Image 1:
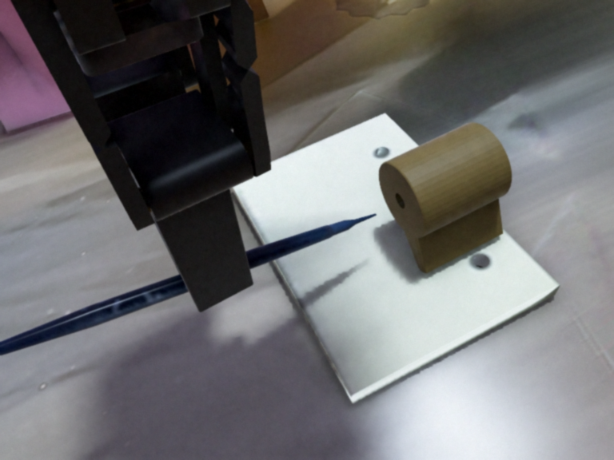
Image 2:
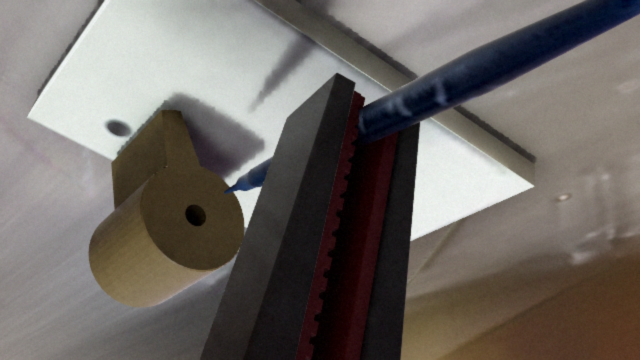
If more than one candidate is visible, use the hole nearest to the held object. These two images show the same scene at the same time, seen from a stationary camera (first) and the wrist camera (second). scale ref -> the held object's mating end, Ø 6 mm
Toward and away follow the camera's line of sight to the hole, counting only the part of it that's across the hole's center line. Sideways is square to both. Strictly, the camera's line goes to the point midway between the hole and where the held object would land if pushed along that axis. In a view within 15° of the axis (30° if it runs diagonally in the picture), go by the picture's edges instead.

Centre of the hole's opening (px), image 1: (400, 201)
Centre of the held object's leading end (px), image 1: (375, 214)
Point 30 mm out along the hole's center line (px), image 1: (341, 229)
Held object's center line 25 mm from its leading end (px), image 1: (330, 230)
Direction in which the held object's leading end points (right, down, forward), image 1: [0.85, -0.30, 0.43]
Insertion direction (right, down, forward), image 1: [0.89, -0.43, 0.16]
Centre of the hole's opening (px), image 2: (195, 215)
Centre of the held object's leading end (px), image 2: (225, 192)
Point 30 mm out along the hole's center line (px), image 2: (243, 179)
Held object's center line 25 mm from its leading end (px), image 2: (254, 178)
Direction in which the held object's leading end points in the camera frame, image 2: [-0.46, 0.18, 0.87]
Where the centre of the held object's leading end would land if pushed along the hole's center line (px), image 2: (209, 204)
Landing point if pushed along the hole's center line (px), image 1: (395, 204)

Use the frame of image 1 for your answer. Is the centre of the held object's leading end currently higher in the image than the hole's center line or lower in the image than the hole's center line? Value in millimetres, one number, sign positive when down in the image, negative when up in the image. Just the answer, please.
0.7

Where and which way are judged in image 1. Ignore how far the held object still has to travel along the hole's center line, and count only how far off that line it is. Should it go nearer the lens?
Yes

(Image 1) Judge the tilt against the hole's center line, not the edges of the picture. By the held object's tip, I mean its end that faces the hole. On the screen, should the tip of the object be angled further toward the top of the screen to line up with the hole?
Yes

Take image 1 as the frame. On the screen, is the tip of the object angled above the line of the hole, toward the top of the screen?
No

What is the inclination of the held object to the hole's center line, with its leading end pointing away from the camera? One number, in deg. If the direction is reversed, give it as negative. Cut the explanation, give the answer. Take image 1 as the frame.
17

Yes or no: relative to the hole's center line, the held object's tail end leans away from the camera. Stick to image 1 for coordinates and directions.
No

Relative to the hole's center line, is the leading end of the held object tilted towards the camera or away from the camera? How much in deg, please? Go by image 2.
17° away

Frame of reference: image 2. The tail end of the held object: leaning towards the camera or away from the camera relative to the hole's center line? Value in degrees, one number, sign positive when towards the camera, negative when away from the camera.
17
